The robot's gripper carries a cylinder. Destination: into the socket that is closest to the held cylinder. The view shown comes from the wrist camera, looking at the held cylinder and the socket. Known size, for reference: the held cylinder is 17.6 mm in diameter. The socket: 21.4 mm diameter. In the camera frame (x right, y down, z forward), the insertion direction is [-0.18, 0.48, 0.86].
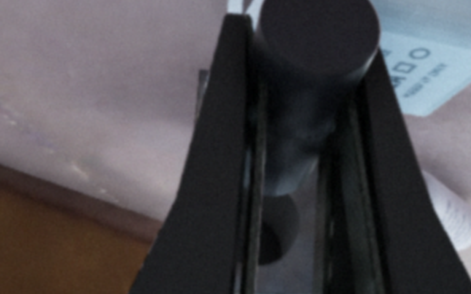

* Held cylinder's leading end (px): (270, 155)
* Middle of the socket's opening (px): (256, 220)
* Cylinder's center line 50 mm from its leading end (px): (320, 23)
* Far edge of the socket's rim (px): (270, 181)
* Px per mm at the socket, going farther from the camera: 4.0
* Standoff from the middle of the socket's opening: 3.5 cm
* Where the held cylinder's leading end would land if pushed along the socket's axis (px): (251, 207)
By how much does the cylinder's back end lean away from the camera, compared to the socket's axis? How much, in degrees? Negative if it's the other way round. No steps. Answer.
1
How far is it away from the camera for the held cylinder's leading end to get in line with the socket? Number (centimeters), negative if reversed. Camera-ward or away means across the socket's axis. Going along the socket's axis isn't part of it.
-0.3
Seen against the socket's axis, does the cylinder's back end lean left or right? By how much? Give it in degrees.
0 degrees
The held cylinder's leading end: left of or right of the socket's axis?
Left
